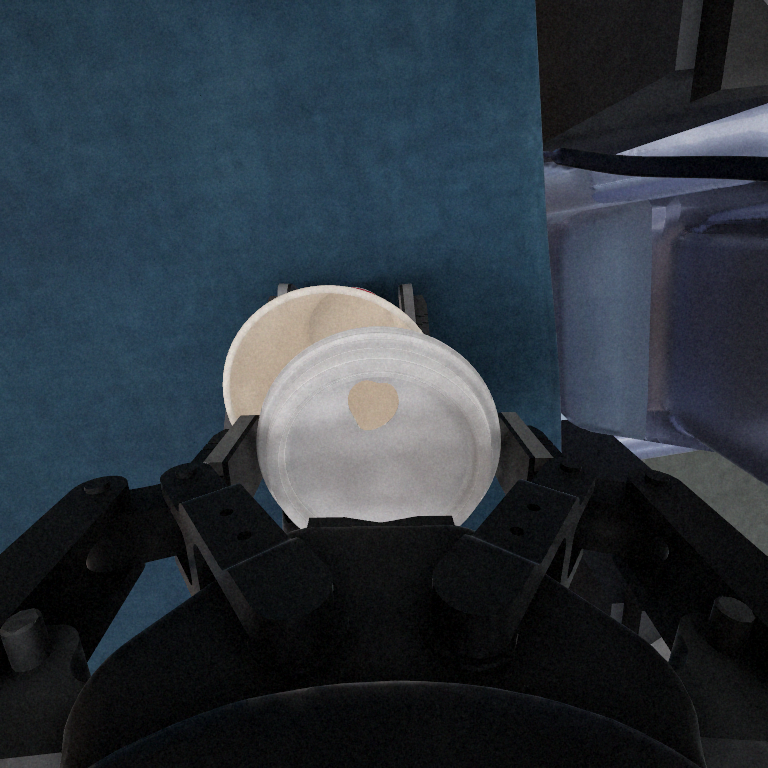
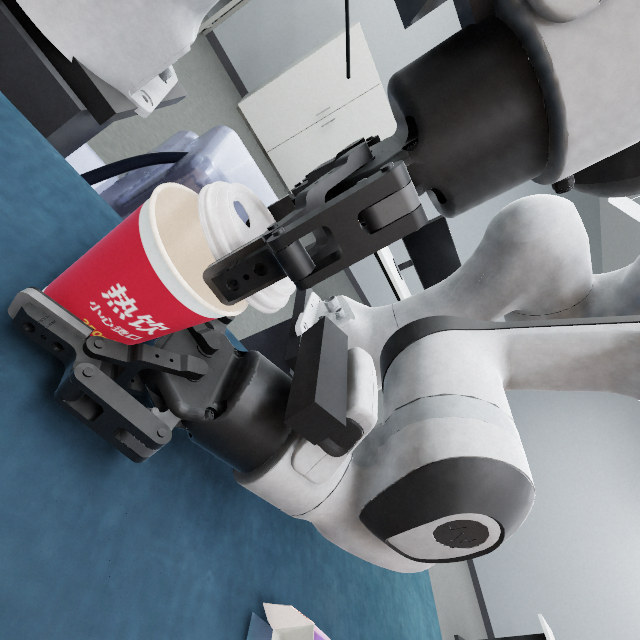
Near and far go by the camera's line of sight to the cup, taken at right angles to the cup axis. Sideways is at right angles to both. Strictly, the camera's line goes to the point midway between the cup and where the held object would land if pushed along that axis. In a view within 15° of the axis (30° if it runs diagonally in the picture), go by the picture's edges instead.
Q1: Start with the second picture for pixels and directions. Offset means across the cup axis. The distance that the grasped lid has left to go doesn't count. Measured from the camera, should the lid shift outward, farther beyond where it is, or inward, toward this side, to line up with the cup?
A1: Inward

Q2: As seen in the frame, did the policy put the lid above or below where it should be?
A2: Below
